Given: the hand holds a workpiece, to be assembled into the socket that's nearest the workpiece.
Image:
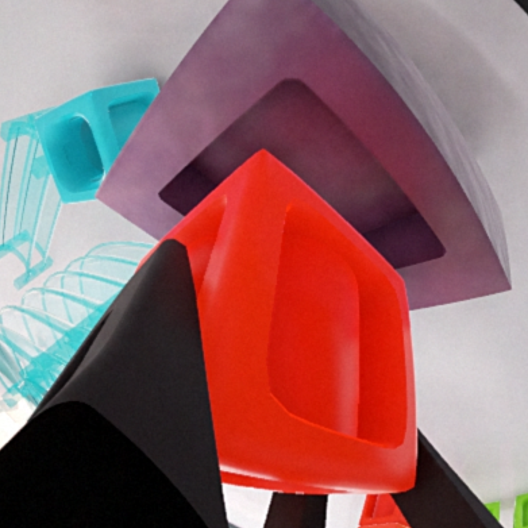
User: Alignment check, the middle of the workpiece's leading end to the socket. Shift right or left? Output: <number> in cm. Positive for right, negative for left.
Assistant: +0.22
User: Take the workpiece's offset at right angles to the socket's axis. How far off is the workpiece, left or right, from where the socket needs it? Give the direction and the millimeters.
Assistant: 2.2 mm left
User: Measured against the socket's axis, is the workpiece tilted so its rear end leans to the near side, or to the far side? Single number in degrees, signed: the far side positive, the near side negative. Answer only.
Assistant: -12
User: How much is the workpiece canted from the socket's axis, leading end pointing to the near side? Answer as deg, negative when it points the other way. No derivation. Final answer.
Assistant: -12
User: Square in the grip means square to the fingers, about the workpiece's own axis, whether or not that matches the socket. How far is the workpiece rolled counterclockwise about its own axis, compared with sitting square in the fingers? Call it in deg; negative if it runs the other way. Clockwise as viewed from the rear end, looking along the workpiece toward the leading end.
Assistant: -1
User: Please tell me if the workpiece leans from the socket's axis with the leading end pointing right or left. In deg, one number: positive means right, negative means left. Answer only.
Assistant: -8
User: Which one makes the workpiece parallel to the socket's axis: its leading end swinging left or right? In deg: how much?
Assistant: right, 8°
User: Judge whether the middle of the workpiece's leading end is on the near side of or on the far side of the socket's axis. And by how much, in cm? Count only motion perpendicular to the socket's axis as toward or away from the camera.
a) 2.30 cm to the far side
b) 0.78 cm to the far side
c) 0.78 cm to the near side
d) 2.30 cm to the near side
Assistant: b
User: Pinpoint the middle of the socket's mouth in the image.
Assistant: (294, 221)
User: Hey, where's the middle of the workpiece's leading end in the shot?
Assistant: (268, 268)
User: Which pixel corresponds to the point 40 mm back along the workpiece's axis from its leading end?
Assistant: (233, 455)
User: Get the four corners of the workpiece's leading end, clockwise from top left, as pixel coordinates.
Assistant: (140, 256), (263, 141), (406, 277), (269, 335)
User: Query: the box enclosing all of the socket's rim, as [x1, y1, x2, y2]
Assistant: [155, 71, 449, 293]
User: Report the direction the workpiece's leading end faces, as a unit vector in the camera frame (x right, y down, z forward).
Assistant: [0.22, -0.70, 0.68]
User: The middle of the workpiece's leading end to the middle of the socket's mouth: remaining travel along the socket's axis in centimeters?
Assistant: 0.84 cm
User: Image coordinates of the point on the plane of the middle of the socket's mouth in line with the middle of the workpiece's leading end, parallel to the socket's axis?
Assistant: (279, 238)
